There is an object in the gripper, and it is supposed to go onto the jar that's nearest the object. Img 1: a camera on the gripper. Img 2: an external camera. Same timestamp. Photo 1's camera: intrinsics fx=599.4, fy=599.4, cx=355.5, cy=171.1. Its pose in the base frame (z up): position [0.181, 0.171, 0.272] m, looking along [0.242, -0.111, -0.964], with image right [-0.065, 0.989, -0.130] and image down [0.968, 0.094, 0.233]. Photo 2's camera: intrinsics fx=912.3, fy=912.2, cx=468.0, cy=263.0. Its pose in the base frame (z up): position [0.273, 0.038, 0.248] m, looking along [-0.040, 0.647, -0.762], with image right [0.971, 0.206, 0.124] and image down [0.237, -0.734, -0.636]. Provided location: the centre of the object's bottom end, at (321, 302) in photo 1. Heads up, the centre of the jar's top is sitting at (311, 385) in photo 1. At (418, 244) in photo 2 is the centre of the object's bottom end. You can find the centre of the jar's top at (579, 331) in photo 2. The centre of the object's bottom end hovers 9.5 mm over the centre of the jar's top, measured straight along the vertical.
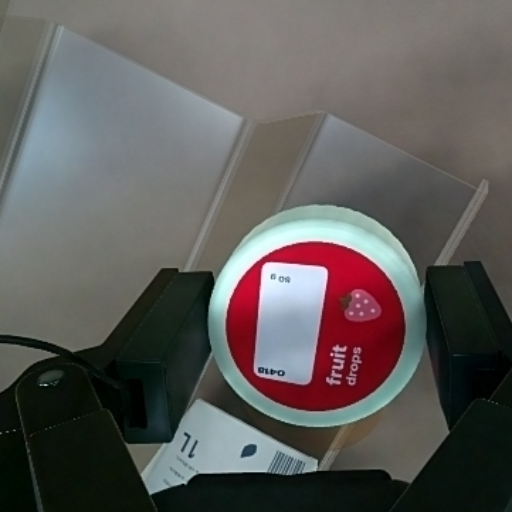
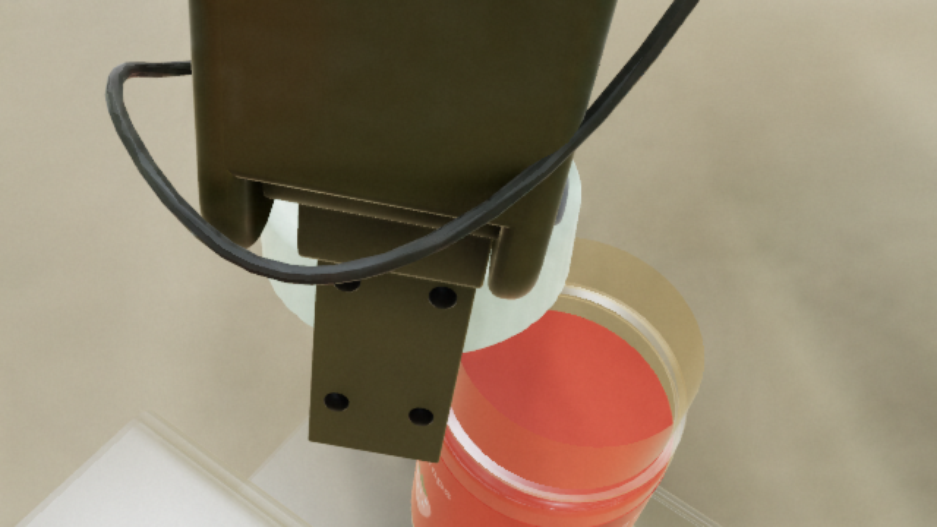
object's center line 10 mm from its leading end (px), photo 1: (318, 316)
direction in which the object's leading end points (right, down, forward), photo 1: [0.00, -0.16, 0.99]
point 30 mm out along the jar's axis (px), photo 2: (620, 224)
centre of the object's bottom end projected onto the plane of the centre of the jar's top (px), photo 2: (414, 277)
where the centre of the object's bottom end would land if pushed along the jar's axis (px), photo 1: (327, 287)

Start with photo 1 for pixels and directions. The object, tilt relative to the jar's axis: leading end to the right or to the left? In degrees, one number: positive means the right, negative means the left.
-5

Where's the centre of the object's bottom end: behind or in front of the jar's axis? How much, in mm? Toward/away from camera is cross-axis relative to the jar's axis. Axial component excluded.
32.3 mm in front

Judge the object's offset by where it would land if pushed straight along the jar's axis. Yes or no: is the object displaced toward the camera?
Yes

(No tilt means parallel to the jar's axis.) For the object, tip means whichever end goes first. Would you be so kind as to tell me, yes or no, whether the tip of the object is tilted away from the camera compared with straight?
Yes

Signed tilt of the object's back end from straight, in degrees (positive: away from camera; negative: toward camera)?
-7°
